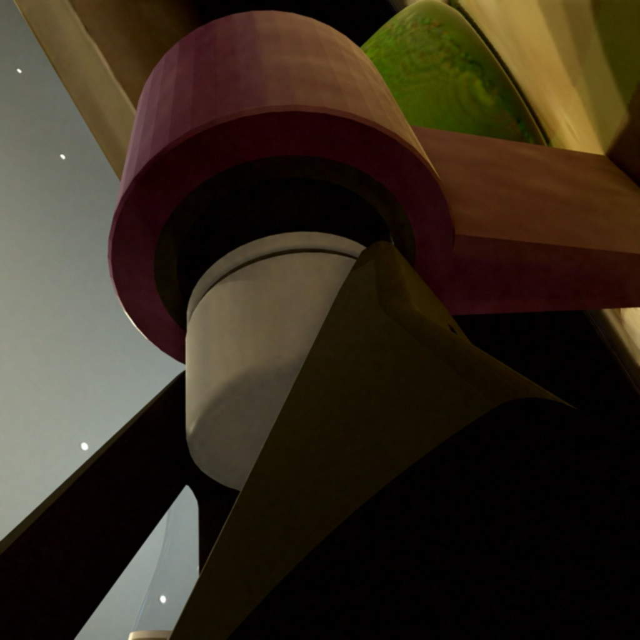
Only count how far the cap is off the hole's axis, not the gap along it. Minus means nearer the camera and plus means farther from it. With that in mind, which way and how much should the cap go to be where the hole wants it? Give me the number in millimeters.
-5 mm

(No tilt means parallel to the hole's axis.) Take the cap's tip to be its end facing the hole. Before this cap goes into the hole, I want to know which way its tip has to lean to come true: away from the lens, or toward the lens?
Away from the lens

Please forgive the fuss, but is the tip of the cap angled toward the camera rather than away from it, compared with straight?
Yes
